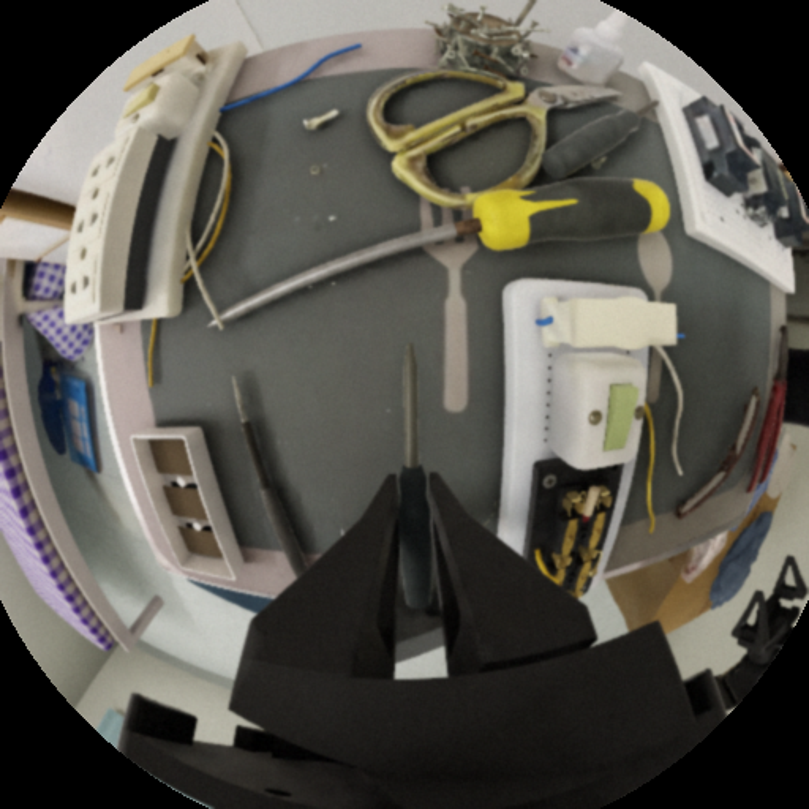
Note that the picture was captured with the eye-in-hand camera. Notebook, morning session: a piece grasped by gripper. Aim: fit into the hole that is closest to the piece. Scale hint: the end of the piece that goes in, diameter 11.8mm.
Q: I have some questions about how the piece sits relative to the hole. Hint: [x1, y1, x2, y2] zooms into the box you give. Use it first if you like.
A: [350, 470, 510, 630]
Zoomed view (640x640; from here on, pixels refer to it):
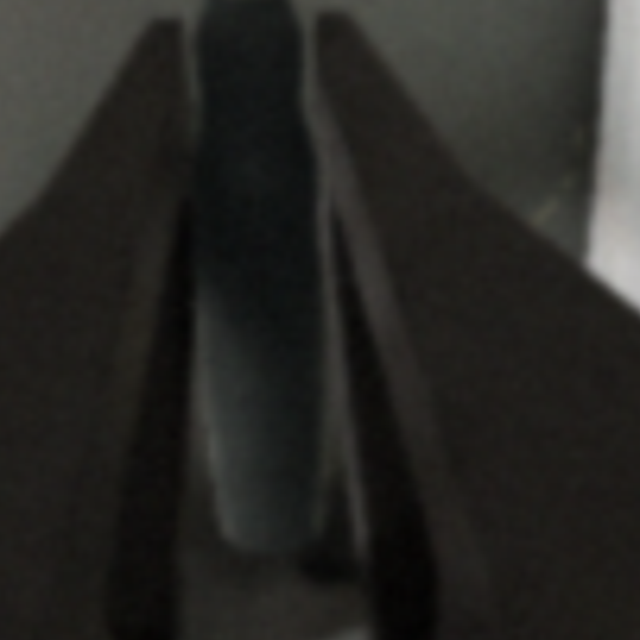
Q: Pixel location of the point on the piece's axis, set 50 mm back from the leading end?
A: x=257, y=131
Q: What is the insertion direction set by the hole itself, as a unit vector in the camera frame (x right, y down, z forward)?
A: [0.05, 0.97, 0.25]
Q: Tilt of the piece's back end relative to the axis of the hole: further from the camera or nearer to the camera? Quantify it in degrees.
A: further, 9 degrees
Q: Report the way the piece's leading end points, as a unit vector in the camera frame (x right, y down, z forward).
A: [0.05, 0.99, 0.10]
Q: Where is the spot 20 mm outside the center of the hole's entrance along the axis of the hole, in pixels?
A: x=339, y=416
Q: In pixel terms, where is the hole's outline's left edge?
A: x=272, y=537
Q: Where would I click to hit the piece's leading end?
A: x=272, y=534
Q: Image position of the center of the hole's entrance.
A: x=337, y=536
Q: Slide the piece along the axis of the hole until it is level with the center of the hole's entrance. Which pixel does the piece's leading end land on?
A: x=272, y=539
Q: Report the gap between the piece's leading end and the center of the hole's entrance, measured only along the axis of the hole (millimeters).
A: 0.8 mm
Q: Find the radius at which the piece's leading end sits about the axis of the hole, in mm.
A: 7.0 mm
